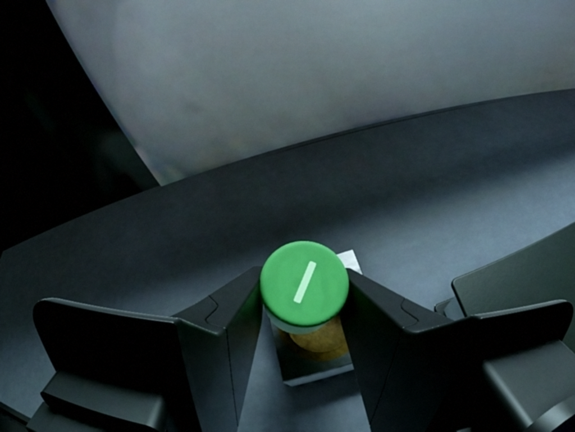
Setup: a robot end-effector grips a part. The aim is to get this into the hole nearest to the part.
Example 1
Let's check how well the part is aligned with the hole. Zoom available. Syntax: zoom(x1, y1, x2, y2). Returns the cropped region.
zoom(220, 230, 390, 400)
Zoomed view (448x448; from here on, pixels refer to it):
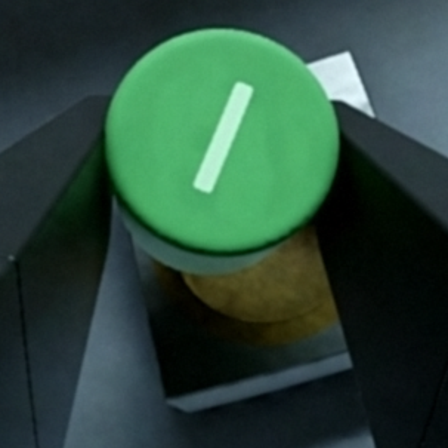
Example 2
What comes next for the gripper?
Tilt the part's rear end 9 deg left and 14 deg away from the camera, pivoting on its bottom. Move the part 6 mm right and 4 mm towards the camera. Then guide it straight in.
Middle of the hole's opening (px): (266, 229)
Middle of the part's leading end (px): (208, 183)
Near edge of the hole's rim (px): (300, 315)
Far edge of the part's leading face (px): (180, 98)
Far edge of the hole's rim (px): (234, 150)
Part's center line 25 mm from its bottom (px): (221, 143)
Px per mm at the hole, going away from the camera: 5.4
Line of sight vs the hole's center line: 19 deg
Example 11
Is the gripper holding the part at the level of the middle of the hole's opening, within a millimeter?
No
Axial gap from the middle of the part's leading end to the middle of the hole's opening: 19 mm
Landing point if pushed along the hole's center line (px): (226, 222)
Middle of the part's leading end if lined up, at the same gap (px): (254, 191)
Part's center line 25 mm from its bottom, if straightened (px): (176, 111)
